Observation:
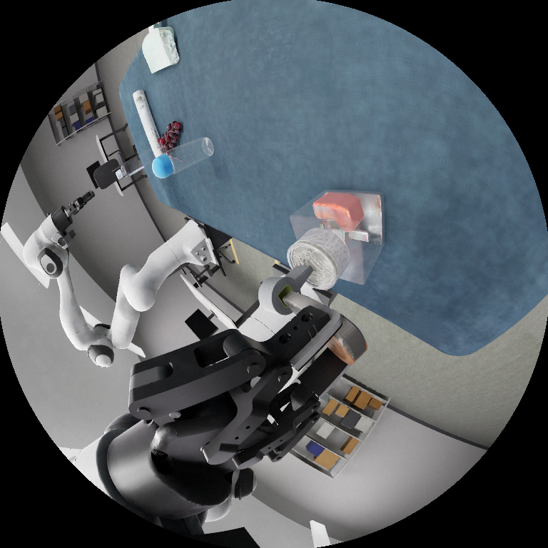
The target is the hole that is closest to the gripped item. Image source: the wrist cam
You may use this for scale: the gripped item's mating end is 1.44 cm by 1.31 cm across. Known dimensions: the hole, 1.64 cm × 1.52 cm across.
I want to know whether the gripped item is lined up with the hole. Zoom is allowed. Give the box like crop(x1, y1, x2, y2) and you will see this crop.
crop(250, 250, 350, 350)
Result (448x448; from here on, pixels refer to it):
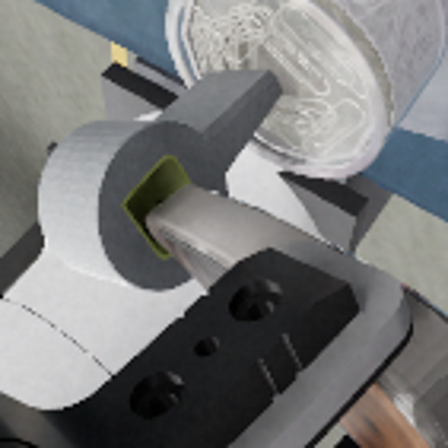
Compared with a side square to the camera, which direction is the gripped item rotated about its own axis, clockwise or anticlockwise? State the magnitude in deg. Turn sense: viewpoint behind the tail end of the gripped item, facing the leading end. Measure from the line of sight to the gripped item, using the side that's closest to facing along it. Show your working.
Across its leading end, its midline runs from (144, 225) to (193, 187)
Square to the camera, that would run from (149, 230) to (188, 181)
So it's rolled about 18° clockwise
Answer: 18° clockwise
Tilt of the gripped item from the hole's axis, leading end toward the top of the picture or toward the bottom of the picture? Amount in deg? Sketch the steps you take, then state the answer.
Leading end at (169, 206)
50 mm back along its center line: (322, 326)
If it were straight, that would be at (367, 233)
The difference has a component of 97.3 px toward the bottom of the picture
At about 6.32 px/mm, that's 97.3 / 6.32 = 15.4 mm
Its tail end leans asin(15.4 / 50) = 18° that way, so its leading end points toward the top of the picture
Answer: 18° up
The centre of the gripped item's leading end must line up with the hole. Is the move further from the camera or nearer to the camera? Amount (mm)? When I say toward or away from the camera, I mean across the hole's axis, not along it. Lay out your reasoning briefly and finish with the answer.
Leading end at (169, 206), hole at (167, 207)
Gap along the axis ≈ 3.4 mm
Pushed straight in, it lands at (158, 204)
Its miss has a component of 8.9 px nearer to the camera
Scale that way ≈ 3.76 px/mm
Offset = 8.9 / 3.76 = 2.4 mm
Answer: 2.4 mm further
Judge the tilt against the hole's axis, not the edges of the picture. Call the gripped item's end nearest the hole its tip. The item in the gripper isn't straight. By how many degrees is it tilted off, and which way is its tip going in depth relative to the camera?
5°, tip away from the camera
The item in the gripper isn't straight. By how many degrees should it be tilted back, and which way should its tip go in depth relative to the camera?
5°, tip toward the camera
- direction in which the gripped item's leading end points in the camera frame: [-0.43, -0.29, 0.86]
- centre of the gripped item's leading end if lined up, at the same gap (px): (177, 209)
